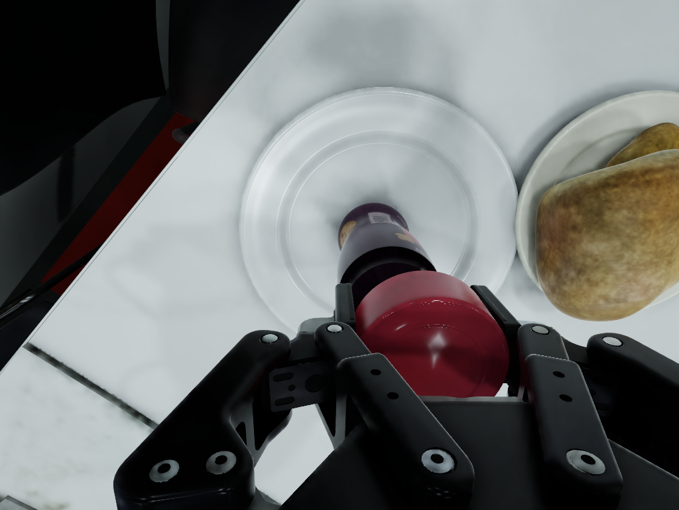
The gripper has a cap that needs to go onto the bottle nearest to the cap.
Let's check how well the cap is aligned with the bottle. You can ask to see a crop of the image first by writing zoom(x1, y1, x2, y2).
zoom(290, 80, 580, 370)
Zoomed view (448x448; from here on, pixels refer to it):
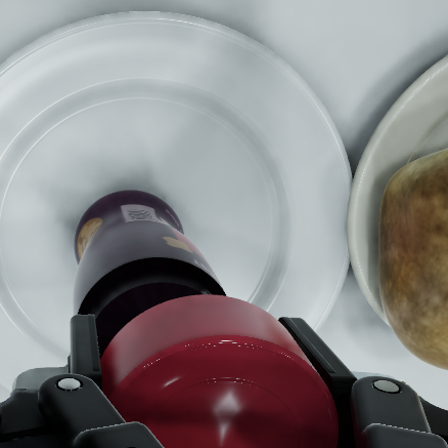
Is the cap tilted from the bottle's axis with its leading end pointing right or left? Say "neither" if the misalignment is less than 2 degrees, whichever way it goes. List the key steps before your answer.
Leading end at (198, 390)
20 mm back along its center line: (216, 442)
If it were straight, that would be at (216, 440)
The difference has a component of 1.0 px left
At about 4.88 px/mm, that's 1.0 / 4.88 = 0.2 mm
Its tail end leans asin(0.2 / 20) = 1° that way, so its leading end points right
So: neither
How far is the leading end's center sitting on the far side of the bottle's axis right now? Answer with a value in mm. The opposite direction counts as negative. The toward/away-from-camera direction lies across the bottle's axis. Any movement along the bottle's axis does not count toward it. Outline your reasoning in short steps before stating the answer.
Leading end at (198, 390), bottle at (159, 350)
Gap along the axis ≈ 33.9 mm
Pushed straight on, it lands at (176, 329)
Its miss has a component of 14.5 px closer to the camera
Scale that way ≈ 3.13 px/mm
Offset = 14.5 / 3.13 = 4.6 mm
So: -4.6
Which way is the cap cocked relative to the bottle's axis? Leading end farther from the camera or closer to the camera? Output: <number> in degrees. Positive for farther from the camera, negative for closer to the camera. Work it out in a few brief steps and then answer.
If it were straight, the cap would be seen about 32° from end-on
It's seen about 33° from end-on
Its tail end leans 33 - 32 = 1° farther from the camera, so its leading end points closer to the camera
So: -1
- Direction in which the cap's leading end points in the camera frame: [0.00, -0.36, 0.93]
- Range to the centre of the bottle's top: 18.7 cm
